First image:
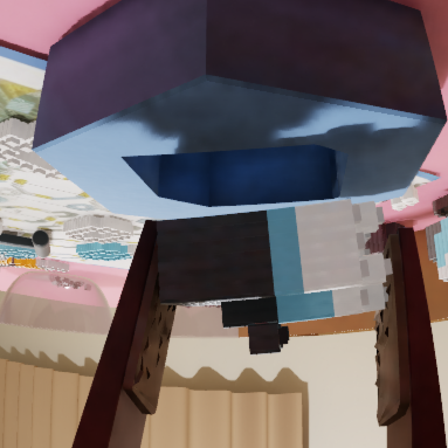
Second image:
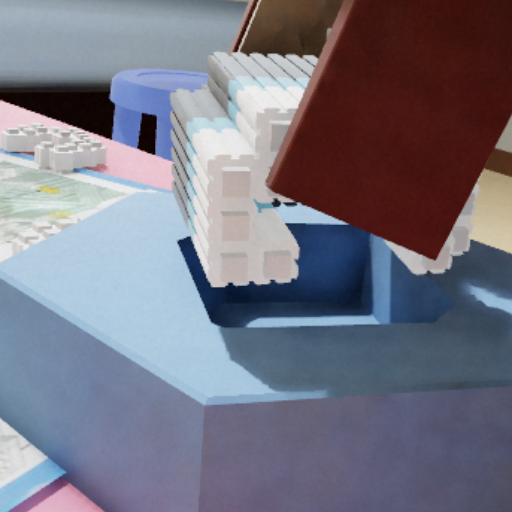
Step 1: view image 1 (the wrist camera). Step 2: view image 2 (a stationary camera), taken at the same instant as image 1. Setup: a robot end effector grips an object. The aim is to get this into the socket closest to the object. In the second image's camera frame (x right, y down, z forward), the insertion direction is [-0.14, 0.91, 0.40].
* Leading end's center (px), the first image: (275, 225)
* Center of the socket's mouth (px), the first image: (244, 181)
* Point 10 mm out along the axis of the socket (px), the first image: (245, 222)
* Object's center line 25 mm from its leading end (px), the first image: (285, 329)
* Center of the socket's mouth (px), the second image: (308, 266)
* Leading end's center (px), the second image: (311, 220)
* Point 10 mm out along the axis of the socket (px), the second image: (314, 210)
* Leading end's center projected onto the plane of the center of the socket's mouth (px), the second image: (304, 281)
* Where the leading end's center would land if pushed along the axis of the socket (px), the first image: (273, 183)

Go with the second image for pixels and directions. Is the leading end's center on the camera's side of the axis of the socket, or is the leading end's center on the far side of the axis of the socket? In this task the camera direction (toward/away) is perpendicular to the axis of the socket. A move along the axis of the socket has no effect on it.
Camera's side

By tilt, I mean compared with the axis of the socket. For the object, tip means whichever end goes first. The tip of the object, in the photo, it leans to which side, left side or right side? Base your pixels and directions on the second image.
right

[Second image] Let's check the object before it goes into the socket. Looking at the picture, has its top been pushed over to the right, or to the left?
Left

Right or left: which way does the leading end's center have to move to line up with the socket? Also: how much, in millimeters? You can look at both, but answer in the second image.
Right, 0.3 mm

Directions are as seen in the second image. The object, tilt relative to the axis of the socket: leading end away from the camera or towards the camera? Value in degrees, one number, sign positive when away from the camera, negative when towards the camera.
4.2
